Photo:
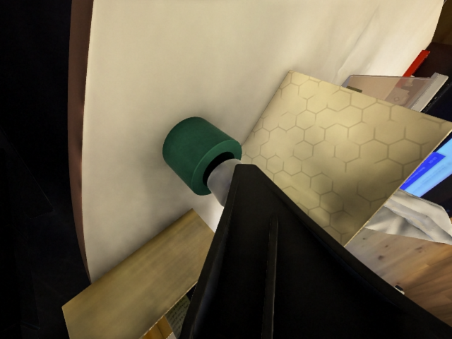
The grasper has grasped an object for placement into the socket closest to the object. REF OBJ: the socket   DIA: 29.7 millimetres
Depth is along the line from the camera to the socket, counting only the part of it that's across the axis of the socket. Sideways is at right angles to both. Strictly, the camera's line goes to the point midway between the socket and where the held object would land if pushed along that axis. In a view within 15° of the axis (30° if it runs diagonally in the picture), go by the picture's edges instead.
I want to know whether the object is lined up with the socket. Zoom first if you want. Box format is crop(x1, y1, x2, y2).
crop(160, 110, 260, 210)
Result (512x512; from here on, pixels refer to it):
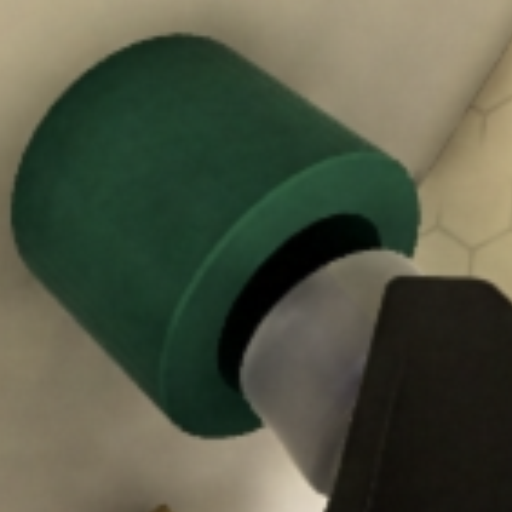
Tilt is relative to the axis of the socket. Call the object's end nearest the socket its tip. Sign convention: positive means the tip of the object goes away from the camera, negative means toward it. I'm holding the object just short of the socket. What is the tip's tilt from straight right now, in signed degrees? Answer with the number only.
5
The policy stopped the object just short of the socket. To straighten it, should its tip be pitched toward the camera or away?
Its tip should be pitched toward the camera.
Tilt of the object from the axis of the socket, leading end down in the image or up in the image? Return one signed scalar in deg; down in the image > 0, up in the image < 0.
-8
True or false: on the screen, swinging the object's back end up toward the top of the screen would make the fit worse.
False
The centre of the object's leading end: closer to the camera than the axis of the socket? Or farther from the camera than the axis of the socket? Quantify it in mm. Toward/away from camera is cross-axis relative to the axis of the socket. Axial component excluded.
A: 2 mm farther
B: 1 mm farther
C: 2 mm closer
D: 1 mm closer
A
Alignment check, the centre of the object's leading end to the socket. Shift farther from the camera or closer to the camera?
closer
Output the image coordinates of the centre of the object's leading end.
[331, 333]
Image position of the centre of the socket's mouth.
[303, 306]
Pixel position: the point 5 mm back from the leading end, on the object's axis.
[352, 357]
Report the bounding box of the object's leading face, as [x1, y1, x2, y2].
[238, 247, 416, 410]
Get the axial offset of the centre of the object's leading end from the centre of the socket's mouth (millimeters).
5
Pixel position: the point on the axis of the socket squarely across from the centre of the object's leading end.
[327, 327]
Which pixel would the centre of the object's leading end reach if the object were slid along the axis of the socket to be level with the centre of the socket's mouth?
[308, 312]
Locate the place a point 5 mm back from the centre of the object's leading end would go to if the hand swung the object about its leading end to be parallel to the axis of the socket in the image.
[357, 354]
